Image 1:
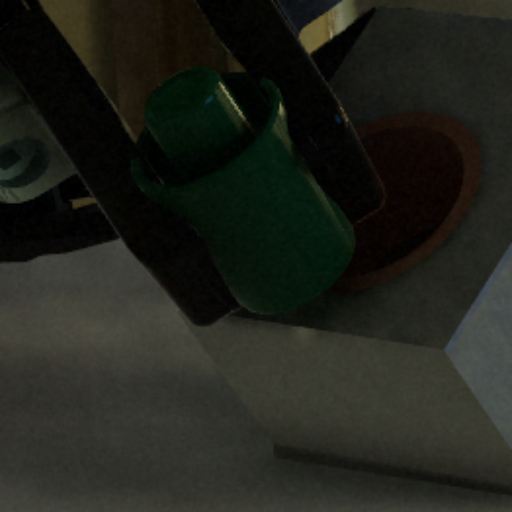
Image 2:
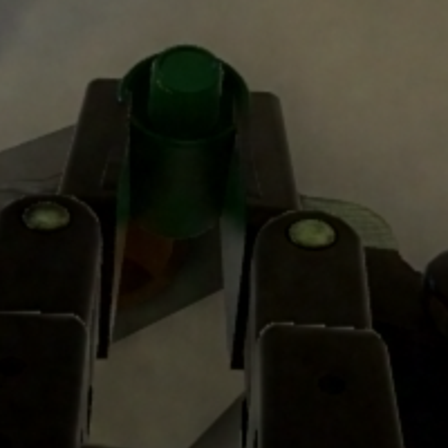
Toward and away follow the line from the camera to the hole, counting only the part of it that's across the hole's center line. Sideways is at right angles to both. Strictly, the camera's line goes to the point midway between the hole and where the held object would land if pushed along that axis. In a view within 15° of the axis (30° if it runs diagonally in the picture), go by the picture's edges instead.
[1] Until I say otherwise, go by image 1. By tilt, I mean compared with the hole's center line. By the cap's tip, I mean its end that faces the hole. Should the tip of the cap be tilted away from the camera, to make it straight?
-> Yes
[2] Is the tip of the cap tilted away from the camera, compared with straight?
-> No
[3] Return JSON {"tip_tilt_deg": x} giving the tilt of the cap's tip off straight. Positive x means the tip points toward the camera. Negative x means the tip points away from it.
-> {"tip_tilt_deg": 4}
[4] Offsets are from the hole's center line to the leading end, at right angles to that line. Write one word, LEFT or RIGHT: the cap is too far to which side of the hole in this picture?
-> LEFT
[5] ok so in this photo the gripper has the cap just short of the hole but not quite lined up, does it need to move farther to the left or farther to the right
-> farther to the right
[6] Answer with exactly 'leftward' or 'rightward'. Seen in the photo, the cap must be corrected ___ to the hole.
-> rightward
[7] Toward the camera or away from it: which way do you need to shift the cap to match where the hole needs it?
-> Away
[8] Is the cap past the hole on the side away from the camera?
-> No
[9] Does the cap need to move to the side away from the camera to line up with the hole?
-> Yes
